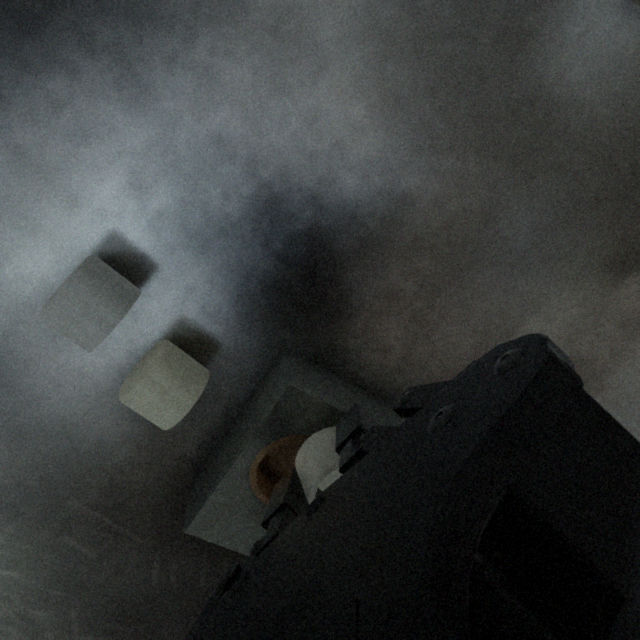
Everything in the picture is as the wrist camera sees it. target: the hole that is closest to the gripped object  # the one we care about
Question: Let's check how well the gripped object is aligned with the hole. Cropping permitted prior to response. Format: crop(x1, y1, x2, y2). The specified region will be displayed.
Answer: crop(200, 300, 430, 530)
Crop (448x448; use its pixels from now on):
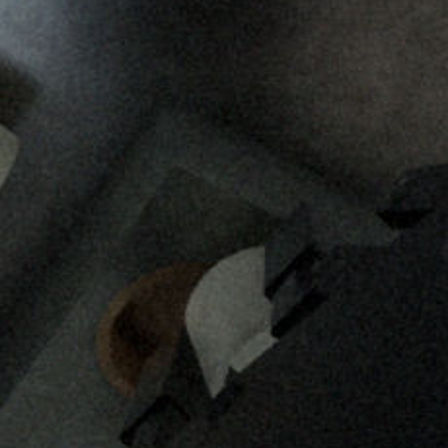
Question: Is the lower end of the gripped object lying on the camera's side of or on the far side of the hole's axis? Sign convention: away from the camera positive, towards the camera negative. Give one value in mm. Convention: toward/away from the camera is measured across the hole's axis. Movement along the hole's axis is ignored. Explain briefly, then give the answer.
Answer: Leading end at [253, 303], hole at [189, 339]
Gap along the axis ≈ 3.2 mm
Pushed straight in, it lands at [249, 288]
Its miss has a component of 37.3 px towards the camera
Scale that way ≈ 5.99 px/mm
Offset = 37.3 / 5.99 = 6.2 mm
So: -6.2
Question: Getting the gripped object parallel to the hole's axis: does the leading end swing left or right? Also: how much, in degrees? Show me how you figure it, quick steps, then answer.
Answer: Leading end at [253, 303]
10 mm back along its center line: [277, 353]
If it were straight, that would be at [266, 356]
The difference has a component of 11.2 px right
At about 8.29 px/mm, that's 11.2 / 8.29 = 1.4 mm
Its tail end leans asin(1.4 / 10) = 8° that way, so its leading end points left
So: 8 deg right
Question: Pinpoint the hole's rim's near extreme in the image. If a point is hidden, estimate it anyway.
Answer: [175, 275]
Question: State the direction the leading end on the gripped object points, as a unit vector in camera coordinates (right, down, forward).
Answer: [-0.27, -0.36, 0.89]
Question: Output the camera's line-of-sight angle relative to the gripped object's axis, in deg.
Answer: 41
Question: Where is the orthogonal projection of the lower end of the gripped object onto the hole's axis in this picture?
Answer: [191, 355]
